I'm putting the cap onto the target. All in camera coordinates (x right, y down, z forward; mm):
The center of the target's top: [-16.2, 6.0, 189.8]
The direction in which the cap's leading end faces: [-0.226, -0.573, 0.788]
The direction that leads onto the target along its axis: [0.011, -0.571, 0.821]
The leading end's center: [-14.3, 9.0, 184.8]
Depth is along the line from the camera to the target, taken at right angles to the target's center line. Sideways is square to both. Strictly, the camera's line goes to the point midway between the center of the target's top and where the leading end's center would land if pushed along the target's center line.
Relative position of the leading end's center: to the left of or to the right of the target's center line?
right
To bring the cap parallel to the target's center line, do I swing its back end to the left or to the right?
left
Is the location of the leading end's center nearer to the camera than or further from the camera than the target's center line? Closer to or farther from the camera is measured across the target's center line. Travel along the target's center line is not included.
nearer
